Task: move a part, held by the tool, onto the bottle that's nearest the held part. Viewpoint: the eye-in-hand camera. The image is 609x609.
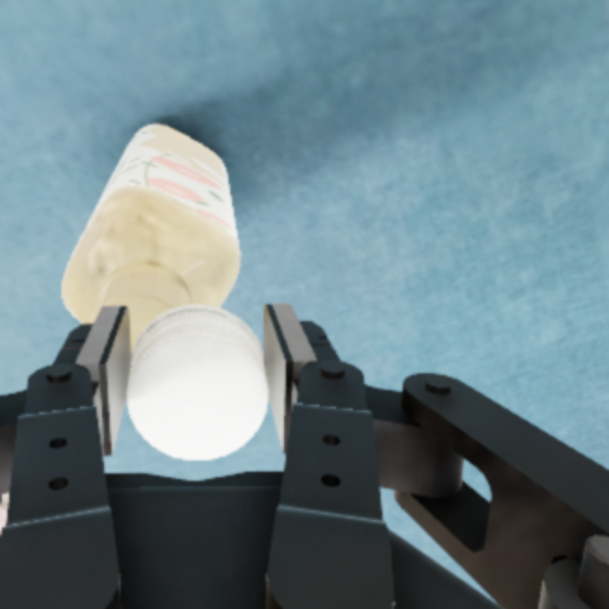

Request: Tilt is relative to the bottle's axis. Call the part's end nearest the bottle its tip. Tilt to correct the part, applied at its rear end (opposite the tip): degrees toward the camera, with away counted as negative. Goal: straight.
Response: -8°

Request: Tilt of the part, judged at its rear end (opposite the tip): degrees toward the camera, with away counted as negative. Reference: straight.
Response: 8°

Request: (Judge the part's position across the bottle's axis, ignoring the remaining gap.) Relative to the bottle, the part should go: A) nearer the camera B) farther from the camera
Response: B

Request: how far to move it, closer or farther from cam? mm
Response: farther, 1.8 mm

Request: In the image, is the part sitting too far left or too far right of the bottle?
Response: Right

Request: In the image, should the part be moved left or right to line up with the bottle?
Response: Left

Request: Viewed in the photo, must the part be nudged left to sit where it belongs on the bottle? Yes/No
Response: Yes
